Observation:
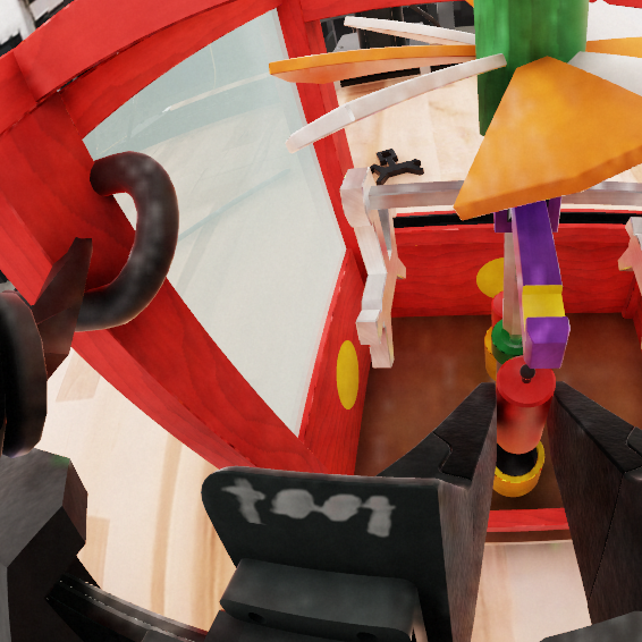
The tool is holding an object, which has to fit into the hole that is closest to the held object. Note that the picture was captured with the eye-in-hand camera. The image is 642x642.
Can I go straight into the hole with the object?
Yes. It's lined up and straight, so guide it straight in.
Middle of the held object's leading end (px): (517, 432)
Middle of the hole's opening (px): (515, 454)
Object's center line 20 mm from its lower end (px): (522, 402)
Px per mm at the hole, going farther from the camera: 2.7
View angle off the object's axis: 23°
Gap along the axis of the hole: 18.9 mm
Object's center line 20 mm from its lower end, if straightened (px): (521, 401)
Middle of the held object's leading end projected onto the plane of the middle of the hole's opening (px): (514, 455)
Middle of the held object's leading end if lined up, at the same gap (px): (518, 432)
